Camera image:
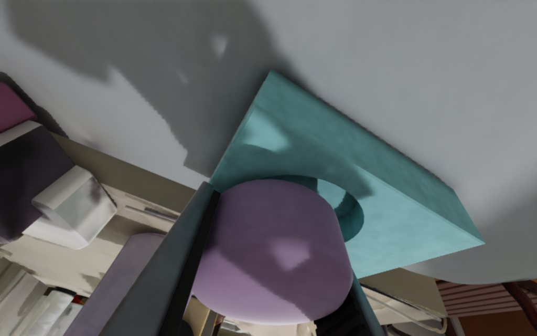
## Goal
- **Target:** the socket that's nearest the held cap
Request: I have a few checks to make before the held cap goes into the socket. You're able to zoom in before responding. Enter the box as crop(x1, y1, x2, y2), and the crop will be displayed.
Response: crop(120, 56, 400, 336)
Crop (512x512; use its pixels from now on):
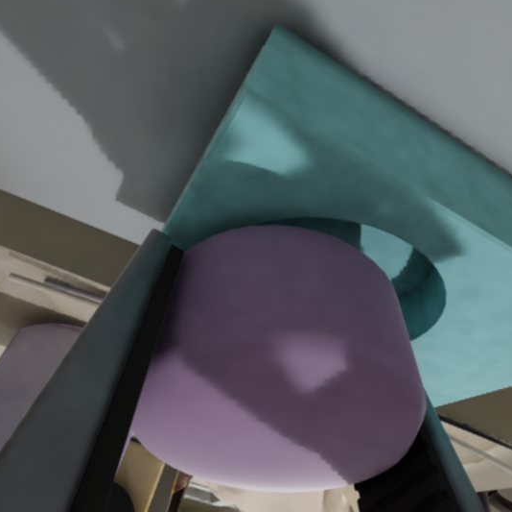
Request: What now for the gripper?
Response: Swing the held cap's rear end 7 degrees to the left and 10 degrees away from the viewer, pivoting on its leading end. Shift the held cap 10 mm to the right. Then guide it straight in.
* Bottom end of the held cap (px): (275, 315)
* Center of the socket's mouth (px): (320, 298)
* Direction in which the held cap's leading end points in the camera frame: [0.05, -0.57, 0.82]
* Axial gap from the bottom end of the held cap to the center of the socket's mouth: 7 mm
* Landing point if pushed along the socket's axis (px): (280, 291)
